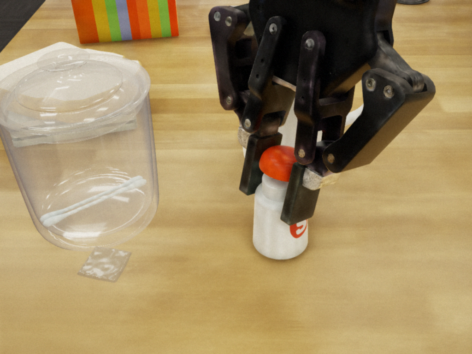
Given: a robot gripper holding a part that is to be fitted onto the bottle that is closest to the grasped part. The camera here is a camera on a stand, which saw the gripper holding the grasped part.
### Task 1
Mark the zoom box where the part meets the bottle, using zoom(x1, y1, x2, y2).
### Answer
zoom(240, 130, 340, 230)
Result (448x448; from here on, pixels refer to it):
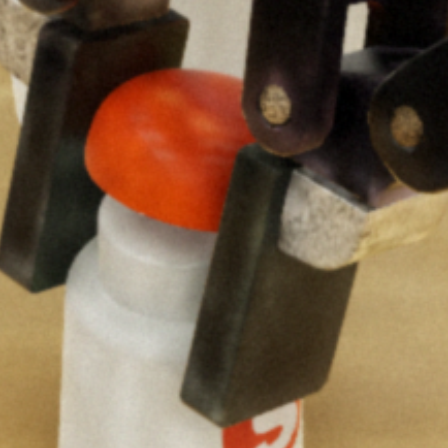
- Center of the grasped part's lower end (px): (197, 178)
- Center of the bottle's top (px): (183, 211)
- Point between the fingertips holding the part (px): (152, 327)
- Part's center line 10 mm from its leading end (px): (212, 109)
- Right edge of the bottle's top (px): (269, 212)
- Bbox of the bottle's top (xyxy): [97, 160, 269, 263]
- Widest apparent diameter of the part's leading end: 231 px
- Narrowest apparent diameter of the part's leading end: 102 px
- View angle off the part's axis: 64°
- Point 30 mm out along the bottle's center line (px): (185, 15)
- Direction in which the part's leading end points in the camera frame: [-0.15, 0.87, 0.47]
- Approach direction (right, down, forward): [0.04, 0.80, 0.60]
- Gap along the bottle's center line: 4.0 mm
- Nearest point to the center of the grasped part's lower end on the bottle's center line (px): (183, 186)
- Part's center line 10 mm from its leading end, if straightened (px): (198, 114)
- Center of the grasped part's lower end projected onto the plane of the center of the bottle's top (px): (196, 203)
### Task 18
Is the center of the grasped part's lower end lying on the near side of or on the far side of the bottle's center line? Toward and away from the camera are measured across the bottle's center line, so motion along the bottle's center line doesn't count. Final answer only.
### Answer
Far side
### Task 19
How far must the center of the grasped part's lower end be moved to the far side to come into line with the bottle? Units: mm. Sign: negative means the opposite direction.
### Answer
-1.7
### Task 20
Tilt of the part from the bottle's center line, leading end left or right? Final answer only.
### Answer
Left
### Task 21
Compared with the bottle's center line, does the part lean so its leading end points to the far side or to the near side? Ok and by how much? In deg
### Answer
Near side, 9°
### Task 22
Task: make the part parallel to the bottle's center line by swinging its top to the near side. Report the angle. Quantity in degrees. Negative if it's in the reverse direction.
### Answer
9
